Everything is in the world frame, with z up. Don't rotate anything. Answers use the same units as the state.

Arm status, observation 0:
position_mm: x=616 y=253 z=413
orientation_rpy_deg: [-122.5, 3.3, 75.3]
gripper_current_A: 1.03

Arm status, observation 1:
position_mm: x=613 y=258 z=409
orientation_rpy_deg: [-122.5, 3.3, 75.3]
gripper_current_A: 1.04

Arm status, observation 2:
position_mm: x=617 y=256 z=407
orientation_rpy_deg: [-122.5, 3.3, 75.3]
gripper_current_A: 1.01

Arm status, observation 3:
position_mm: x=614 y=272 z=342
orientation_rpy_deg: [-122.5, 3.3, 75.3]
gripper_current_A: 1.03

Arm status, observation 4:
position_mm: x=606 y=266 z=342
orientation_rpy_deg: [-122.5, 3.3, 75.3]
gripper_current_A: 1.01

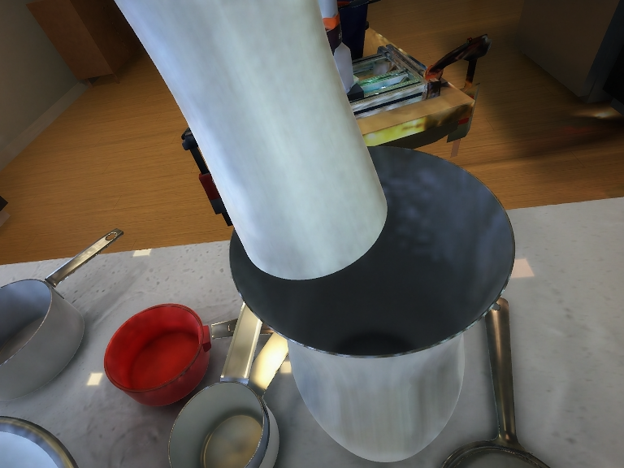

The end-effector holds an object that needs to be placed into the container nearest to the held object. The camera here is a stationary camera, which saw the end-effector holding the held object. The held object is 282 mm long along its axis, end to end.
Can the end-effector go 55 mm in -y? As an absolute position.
x=606 y=211 z=342
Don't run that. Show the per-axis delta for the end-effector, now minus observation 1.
x=-7 y=8 z=-67
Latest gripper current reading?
1.01 A
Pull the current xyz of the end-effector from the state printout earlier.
x=606 y=266 z=342
